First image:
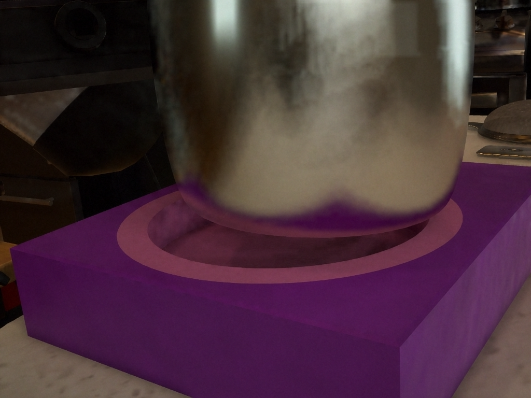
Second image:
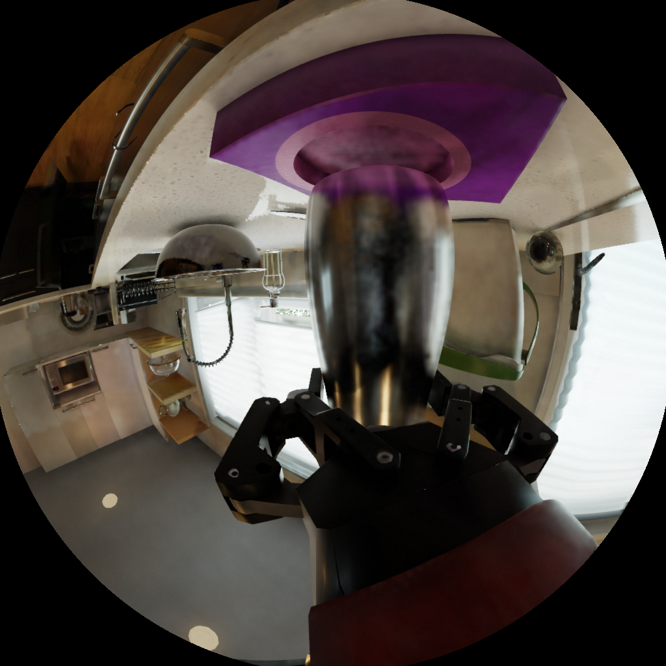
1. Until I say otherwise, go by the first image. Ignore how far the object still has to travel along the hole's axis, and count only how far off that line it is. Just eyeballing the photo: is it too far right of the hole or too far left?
It's too far right.
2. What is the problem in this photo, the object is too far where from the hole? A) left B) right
B
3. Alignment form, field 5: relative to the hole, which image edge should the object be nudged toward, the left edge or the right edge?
Left edge
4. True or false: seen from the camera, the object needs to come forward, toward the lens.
False
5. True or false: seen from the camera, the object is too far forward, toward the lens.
True
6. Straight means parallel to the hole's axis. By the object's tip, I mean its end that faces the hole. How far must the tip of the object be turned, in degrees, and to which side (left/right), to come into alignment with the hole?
3 degrees, right
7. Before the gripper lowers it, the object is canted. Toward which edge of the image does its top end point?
Right
